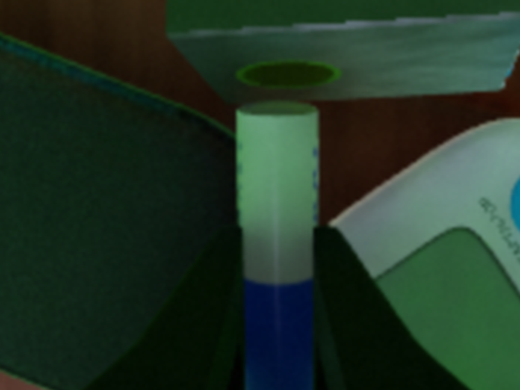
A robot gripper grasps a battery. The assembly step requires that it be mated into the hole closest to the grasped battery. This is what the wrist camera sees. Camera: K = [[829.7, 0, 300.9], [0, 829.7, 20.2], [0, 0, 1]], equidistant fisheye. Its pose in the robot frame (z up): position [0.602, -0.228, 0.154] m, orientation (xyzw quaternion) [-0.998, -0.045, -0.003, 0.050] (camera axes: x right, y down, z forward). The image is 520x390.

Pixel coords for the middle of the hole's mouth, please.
[288, 75]
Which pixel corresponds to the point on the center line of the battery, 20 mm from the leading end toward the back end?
[278, 255]
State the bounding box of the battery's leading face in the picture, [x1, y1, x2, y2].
[236, 100, 317, 112]
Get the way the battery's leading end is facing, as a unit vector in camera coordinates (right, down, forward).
[0.00, -1.00, -0.04]
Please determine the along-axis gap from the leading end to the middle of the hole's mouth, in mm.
4
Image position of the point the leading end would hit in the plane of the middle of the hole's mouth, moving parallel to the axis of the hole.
[276, 79]
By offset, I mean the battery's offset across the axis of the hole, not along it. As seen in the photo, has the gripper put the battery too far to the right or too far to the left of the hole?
It has put it too far to the left.
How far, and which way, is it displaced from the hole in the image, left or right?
2 mm left
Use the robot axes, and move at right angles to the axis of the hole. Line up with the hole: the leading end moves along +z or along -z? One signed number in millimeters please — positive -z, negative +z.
-2
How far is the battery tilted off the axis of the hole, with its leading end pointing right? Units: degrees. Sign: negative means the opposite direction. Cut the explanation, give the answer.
+1
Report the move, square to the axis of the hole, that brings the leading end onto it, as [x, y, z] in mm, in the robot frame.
[1.5, 0.6, 1.8]
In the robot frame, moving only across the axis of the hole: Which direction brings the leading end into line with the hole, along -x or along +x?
+x
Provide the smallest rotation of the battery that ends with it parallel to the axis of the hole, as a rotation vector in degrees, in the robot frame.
[-21, -2, 1]
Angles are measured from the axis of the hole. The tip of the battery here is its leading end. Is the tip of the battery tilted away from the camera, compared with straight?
No
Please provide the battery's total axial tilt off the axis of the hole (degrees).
21
